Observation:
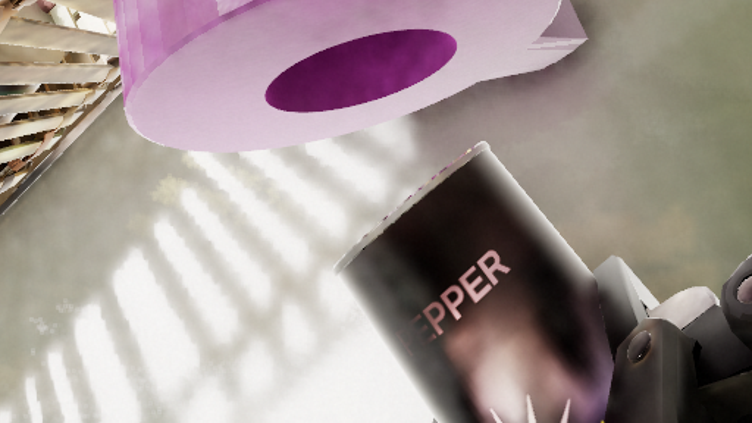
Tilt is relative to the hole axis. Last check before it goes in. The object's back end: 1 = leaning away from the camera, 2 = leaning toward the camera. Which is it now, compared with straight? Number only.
1
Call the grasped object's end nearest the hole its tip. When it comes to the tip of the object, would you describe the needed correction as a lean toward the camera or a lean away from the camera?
Away
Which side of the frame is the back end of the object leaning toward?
Right
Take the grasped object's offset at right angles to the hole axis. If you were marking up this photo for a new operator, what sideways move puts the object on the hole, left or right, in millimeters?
Left, 2 mm
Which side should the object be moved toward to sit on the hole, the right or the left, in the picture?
left
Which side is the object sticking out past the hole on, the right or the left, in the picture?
right
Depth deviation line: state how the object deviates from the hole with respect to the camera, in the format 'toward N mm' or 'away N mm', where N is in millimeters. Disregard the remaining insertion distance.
away 11 mm
